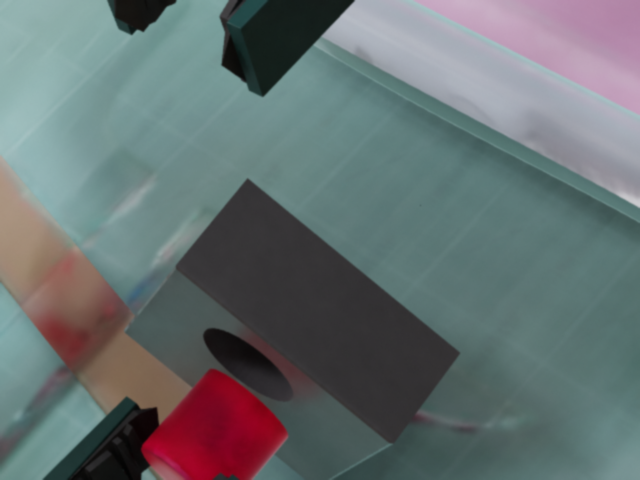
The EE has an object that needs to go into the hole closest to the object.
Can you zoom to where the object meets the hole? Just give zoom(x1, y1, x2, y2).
zoom(140, 240, 380, 480)
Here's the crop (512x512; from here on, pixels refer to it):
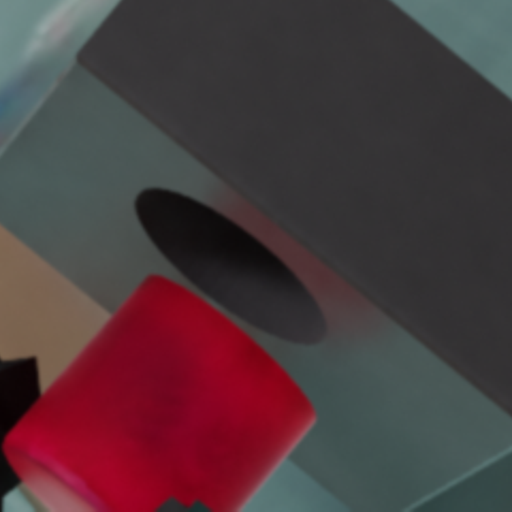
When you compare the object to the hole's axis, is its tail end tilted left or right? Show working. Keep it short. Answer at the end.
Leading end at [231, 348]
20 mm back along its center line: [128, 466]
If it were straight, that would be at [137, 468]
The difference has a component of 8.9 px left
At about 7.94 px/mm, that's 8.9 / 7.94 = 1.1 mm
Its tail end leans asin(1.1 / 20) = 3° that way, so its leading end points right
=> Left
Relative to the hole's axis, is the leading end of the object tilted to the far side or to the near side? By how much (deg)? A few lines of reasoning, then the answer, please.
If it were straight, the object would be seen about 73° from end-on
It's seen about 79° from end-on
Its tail end leans 79 - 73 = 6° to the far side, so its leading end points to the near side
=> 6° to the near side
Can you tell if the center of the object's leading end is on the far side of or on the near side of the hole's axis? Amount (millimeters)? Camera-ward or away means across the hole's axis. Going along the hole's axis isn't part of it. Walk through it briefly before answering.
Leading end at [231, 348], hole at [229, 266]
Gap along the axis ≈ 8.1 mm
Pushed straight in, it lands at [268, 300]
Its miss has a component of 2.7 px to the far side
Scale that way ≈ 2.43 px/mm
Offset = 2.7 / 2.43 = 1.1 mm
=> 1.1 mm to the far side
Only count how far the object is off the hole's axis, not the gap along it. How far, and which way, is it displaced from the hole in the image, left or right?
6.6 mm right
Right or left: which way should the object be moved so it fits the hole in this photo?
left
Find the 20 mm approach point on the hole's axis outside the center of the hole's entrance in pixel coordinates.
[136, 385]
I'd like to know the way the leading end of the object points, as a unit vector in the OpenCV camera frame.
[0.64, -0.72, 0.27]
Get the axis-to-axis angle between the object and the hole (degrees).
7
